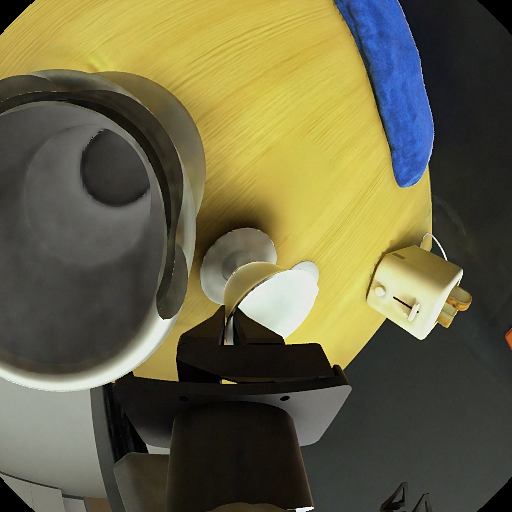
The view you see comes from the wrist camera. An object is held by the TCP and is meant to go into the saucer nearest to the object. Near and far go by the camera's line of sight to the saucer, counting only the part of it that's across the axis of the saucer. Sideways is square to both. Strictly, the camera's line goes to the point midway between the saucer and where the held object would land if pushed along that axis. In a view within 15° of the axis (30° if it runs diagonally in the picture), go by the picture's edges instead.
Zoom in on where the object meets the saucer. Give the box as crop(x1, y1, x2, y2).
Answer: crop(150, 190, 300, 340)
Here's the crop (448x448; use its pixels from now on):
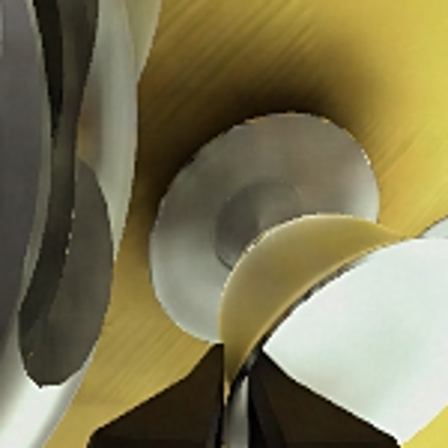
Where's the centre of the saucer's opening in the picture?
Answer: (273, 238)
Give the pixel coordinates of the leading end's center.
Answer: (282, 269)
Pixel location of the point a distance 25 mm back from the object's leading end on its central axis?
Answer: (322, 316)
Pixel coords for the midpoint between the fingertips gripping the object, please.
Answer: (235, 363)
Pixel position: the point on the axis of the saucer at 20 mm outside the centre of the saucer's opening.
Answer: (300, 264)
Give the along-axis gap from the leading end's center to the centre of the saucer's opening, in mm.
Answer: 27
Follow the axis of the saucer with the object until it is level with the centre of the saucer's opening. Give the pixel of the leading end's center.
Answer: (247, 233)
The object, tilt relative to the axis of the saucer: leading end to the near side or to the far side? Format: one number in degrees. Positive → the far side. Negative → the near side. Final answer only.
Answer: -4.8
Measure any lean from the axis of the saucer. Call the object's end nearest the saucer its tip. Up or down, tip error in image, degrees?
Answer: Up 3.8°
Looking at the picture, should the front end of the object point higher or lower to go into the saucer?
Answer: lower
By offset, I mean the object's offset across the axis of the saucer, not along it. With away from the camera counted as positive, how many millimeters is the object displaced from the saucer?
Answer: -10 mm
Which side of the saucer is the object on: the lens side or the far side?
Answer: the lens side
